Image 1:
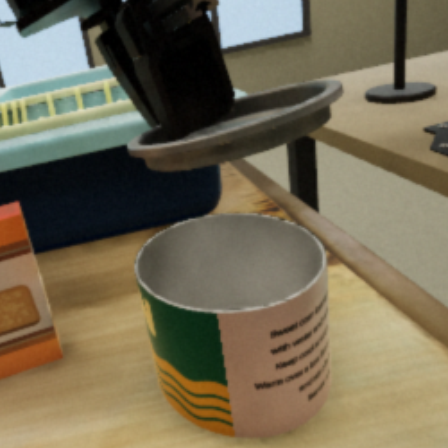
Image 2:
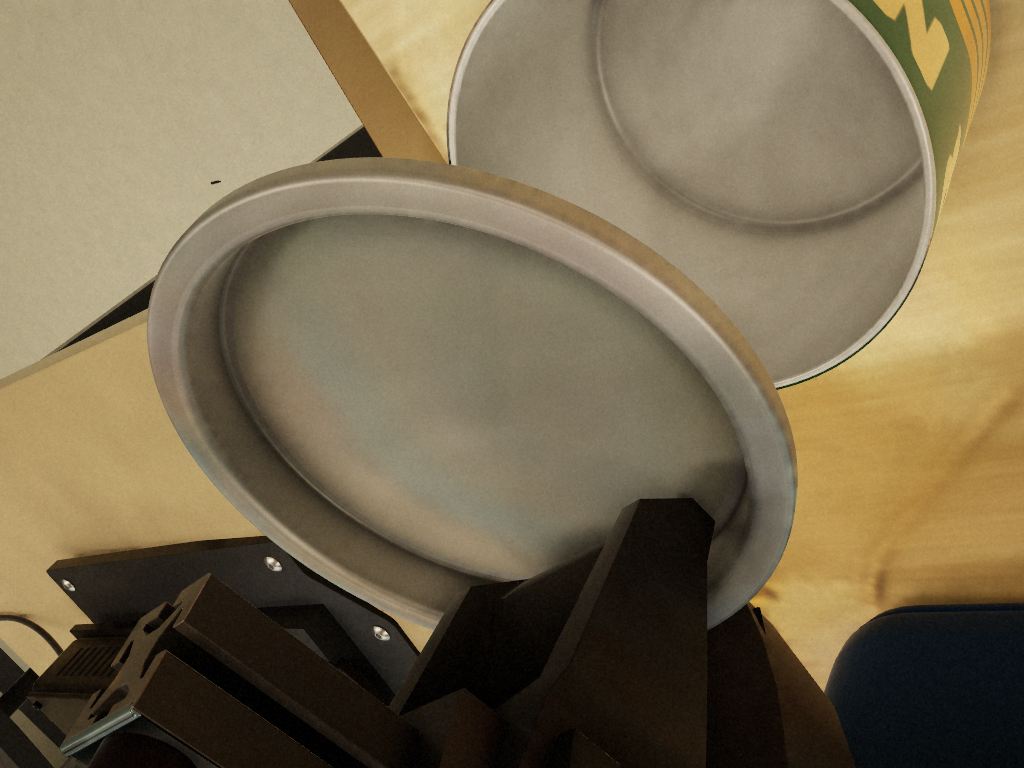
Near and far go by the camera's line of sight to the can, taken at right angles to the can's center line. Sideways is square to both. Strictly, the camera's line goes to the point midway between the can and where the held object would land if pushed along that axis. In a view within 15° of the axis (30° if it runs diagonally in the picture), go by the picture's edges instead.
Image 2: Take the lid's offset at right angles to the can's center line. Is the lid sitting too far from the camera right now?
Yes
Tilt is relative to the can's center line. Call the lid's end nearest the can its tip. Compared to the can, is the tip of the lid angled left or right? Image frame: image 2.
Left.
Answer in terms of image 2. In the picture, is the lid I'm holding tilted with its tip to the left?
Yes
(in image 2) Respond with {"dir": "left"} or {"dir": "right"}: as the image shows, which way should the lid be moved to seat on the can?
{"dir": "right"}
